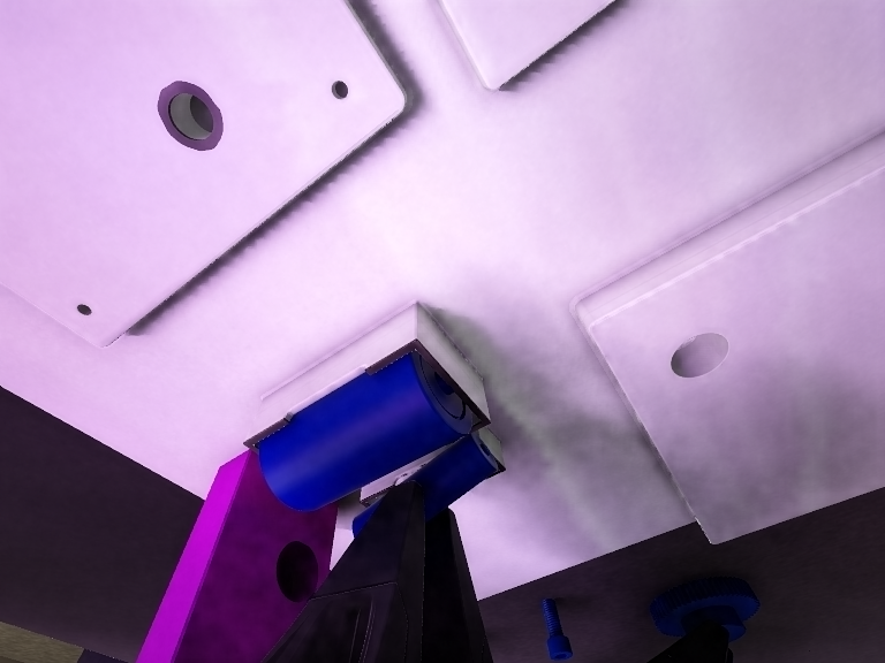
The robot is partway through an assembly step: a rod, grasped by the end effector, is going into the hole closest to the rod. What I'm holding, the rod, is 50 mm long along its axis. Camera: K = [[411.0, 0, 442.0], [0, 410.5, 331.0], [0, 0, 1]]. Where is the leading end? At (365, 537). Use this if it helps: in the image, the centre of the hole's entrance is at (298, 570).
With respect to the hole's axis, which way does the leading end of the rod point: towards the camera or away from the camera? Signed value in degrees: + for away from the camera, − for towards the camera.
-8
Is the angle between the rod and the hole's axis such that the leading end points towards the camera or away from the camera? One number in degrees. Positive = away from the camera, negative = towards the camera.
-8
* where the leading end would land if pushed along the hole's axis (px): (298, 568)
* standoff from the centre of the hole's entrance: 30.3 mm
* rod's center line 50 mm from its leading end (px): (485, 448)
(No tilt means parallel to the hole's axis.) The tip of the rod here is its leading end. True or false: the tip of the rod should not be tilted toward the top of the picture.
False
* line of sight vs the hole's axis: 45 degrees
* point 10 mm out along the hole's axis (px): (319, 560)
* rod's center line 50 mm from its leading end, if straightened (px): (495, 477)
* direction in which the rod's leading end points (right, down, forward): [-0.78, 0.61, 0.09]
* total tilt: 13 degrees
